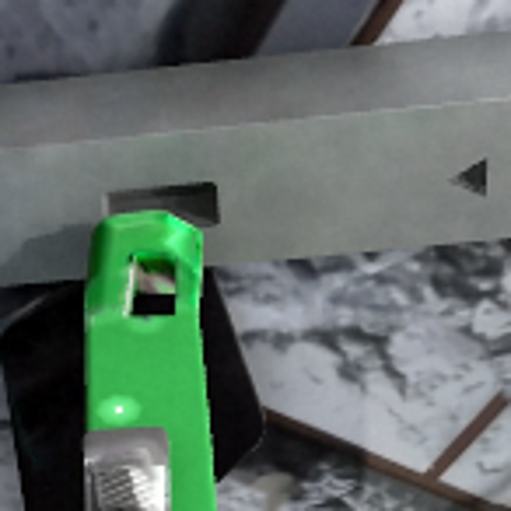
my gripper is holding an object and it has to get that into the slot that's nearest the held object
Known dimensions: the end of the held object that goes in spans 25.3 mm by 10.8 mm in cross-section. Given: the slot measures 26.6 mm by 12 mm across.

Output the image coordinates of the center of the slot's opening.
(160, 209)
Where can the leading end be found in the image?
(144, 226)
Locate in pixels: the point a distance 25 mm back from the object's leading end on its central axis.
(145, 297)
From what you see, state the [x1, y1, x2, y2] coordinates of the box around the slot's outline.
[100, 181, 220, 236]
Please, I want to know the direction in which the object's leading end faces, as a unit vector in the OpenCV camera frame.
[0.01, -0.75, 0.67]
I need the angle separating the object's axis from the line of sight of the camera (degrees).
36.8
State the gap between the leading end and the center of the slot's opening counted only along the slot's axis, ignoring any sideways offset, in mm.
6.8
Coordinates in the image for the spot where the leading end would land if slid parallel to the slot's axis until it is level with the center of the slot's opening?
(144, 210)
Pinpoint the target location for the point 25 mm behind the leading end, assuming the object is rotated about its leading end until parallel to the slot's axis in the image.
(144, 292)
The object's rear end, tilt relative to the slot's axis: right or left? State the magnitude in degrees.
0.5° right
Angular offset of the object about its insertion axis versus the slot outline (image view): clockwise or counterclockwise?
clockwise
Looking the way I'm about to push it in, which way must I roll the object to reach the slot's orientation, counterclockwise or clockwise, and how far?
Counterclockwise, 6.5°.
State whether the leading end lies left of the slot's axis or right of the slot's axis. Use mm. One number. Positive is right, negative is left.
-3.8
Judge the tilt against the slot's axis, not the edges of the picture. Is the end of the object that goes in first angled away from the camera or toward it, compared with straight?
toward
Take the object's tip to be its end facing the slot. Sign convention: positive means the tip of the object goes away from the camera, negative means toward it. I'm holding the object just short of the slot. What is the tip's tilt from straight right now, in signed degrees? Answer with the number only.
-3.3
